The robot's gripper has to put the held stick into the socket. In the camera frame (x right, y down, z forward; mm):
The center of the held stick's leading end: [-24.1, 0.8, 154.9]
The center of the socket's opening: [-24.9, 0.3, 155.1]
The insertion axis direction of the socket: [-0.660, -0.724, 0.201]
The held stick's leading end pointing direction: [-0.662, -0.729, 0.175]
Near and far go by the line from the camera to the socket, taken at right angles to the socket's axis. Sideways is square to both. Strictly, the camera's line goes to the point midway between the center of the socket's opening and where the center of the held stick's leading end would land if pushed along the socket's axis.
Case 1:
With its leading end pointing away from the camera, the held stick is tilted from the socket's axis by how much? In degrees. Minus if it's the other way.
-2
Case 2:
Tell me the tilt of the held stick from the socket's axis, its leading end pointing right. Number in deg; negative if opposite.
0
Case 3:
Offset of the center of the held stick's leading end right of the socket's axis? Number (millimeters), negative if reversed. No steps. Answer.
0
